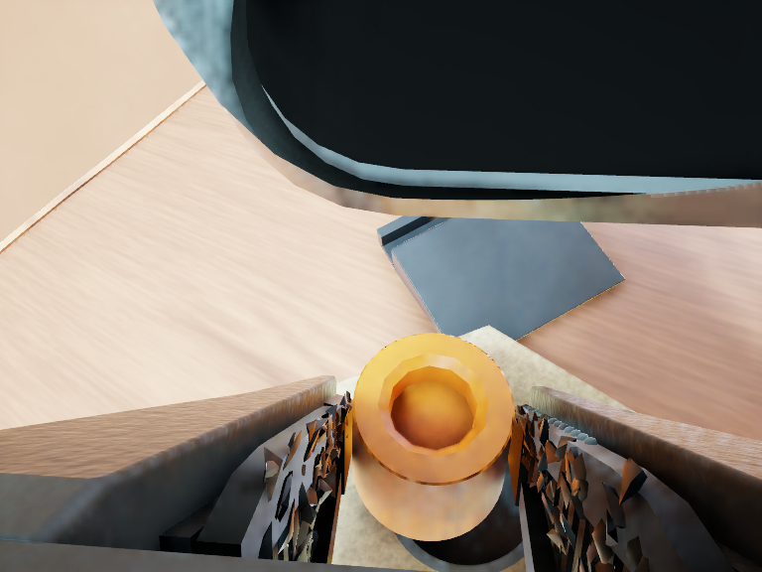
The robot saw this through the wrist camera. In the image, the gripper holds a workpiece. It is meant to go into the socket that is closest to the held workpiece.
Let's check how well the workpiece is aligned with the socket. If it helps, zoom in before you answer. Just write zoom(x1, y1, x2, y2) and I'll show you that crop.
zoom(250, 262, 560, 572)
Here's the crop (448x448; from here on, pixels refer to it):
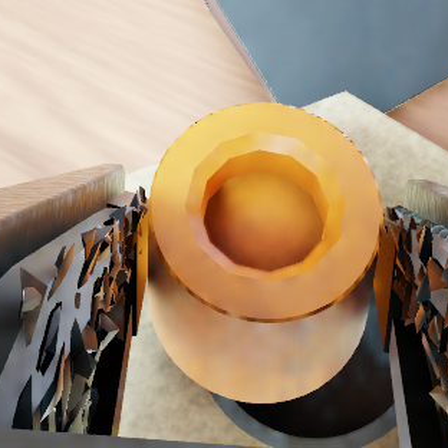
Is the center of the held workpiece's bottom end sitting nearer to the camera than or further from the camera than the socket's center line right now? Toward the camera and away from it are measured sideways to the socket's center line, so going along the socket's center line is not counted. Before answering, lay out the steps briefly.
Lower end at x=257, y=284, socket at x=310, y=322
Gap along the axis ≈ 13.2 mm
Pushed straight in, it lands at x=271, y=317
Its miss has a component of 18.6 px further from the camera
Scale that way ≈ 6.84 px/mm
Offset = 18.6 / 6.84 = 2.7 mm
Answer: Further
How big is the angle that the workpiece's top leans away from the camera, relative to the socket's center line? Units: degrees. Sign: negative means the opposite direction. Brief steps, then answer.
Lower end at x=257, y=284
20 mm back along its center line: x=262, y=230
If it were straight, that would be at x=229, y=221
The difference has a component of 18.3 px nearer to the camera
At about 7.95 px/mm, that's 18.3 / 7.95 = 2.3 mm
Its top leans asin(2.3 / 20) = 7° that way, so its lower end points further from the camera
Answer: -7
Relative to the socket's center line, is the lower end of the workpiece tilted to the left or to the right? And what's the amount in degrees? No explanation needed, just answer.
9° left
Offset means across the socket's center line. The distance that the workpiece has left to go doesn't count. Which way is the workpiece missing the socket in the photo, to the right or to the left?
It's missing it to the left.
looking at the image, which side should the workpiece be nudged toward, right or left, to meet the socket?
right
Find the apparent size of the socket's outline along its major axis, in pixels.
217
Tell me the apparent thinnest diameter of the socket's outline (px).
212
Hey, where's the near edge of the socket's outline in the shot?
x=353, y=431
